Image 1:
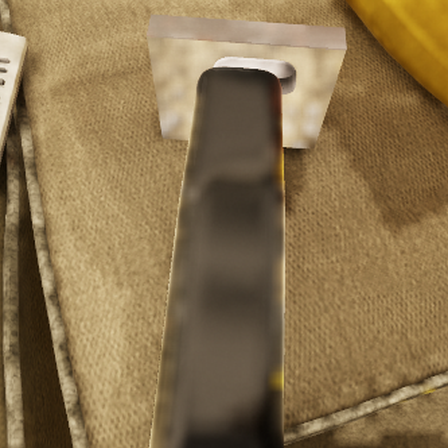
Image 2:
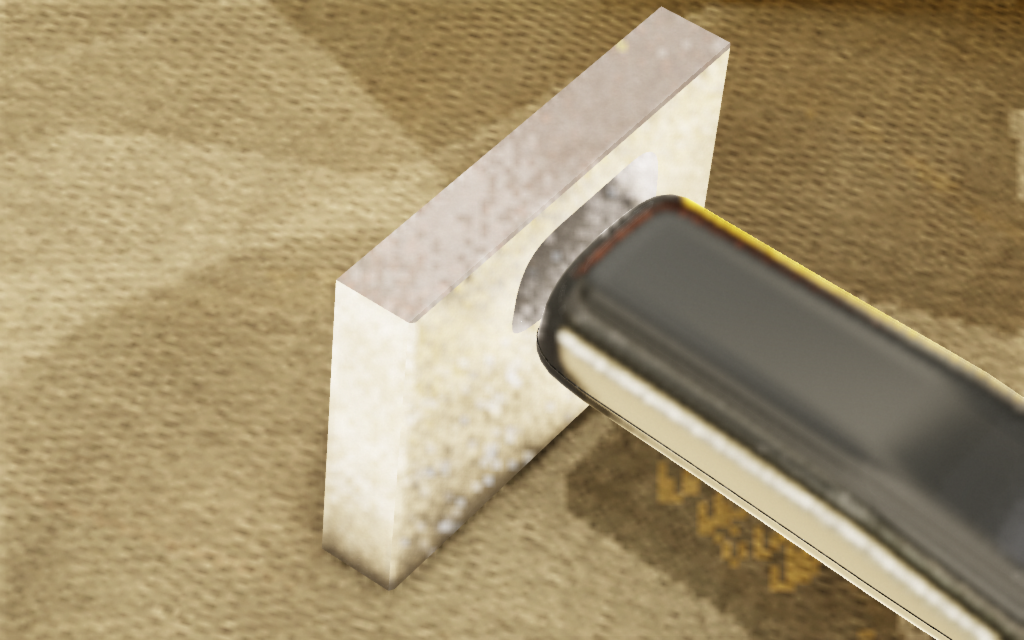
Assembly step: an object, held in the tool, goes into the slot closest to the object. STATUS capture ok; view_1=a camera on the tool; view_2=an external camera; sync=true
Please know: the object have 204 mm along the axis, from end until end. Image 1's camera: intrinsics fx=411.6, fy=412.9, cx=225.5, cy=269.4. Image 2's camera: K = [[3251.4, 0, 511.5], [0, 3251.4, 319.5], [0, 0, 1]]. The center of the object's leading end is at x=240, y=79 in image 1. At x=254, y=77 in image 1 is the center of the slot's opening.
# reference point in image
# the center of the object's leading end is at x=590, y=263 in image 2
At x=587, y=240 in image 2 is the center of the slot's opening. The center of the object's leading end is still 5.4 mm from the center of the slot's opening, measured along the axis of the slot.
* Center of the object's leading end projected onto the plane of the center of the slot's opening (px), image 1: x=240, y=71
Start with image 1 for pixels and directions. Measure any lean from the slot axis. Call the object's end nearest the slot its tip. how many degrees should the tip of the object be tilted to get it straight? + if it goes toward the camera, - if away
-4.3°
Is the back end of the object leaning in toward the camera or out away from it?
away
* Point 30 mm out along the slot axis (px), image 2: x=726, y=318
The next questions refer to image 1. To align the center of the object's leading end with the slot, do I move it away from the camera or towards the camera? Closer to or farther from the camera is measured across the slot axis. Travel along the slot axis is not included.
Away
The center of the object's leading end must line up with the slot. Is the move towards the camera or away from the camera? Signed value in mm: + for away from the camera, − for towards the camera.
+3.2
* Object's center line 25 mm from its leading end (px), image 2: x=706, y=336
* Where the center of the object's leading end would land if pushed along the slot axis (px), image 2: x=566, y=249
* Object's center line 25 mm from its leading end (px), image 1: x=237, y=119
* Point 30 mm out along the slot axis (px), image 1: x=251, y=121
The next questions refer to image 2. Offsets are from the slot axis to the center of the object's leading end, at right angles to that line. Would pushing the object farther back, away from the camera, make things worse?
No
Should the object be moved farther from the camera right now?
Yes
